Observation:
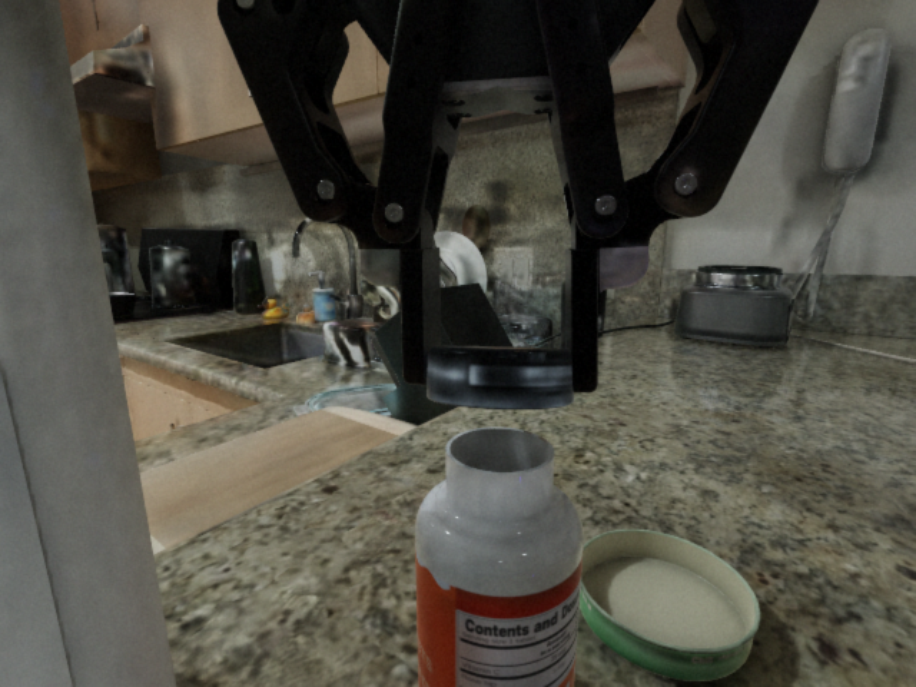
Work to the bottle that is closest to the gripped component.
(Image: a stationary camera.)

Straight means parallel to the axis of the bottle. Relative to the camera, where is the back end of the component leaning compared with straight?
Away from the camera
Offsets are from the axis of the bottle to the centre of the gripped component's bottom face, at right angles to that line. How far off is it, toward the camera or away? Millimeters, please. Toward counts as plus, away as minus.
+3.6 mm
